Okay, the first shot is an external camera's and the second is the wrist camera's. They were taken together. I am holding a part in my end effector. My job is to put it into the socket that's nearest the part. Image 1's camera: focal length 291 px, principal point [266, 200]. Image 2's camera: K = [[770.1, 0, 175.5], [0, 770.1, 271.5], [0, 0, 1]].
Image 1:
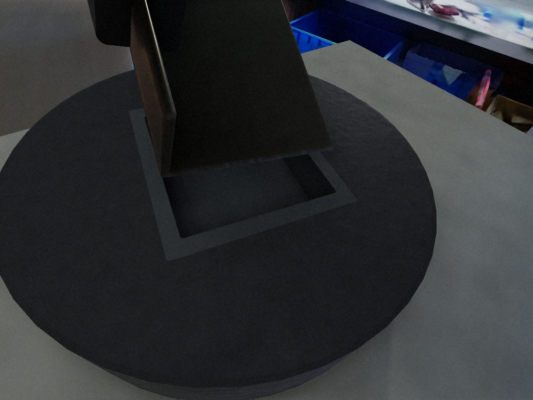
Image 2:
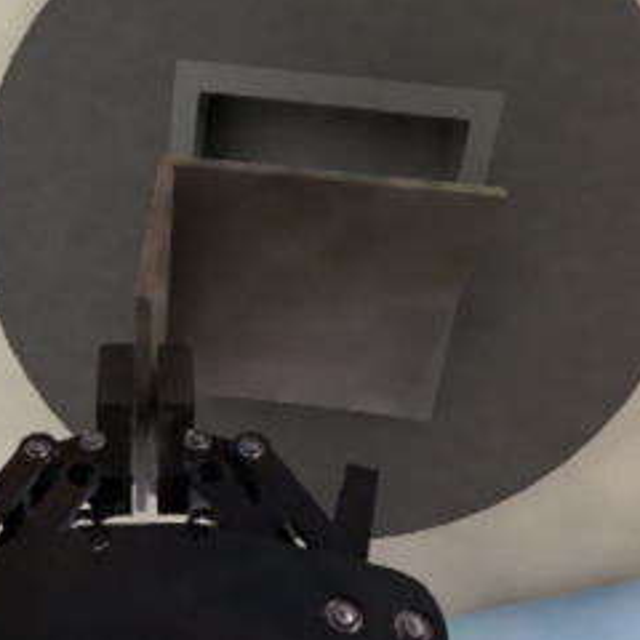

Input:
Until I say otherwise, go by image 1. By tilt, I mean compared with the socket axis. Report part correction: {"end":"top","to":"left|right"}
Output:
{"end":"top","to":"left"}
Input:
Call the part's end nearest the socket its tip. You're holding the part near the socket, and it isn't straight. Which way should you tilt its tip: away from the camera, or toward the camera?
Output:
toward
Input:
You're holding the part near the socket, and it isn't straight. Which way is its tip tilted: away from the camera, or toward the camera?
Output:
away
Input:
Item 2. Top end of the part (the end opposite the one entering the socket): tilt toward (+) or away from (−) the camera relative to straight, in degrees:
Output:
23.7°
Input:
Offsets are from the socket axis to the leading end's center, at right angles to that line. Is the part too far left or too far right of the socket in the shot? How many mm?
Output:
Left, 2.2 mm
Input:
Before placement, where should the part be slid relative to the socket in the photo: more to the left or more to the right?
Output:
It should be slid more to the right.
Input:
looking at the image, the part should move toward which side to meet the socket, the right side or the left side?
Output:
the right side
